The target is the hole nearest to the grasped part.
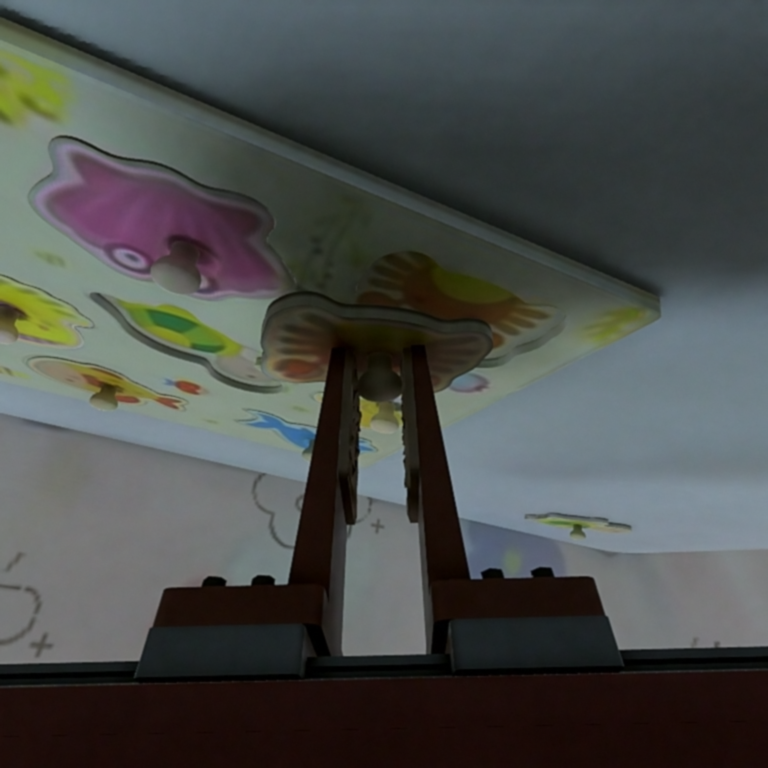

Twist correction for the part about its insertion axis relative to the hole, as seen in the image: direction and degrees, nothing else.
clockwise 6°

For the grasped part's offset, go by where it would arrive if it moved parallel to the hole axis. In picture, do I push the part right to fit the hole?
Yes

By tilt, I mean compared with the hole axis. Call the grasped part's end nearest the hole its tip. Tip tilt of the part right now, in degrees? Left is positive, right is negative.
+9°

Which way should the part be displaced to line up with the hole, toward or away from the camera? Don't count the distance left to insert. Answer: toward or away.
away

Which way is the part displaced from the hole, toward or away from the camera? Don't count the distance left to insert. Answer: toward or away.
toward
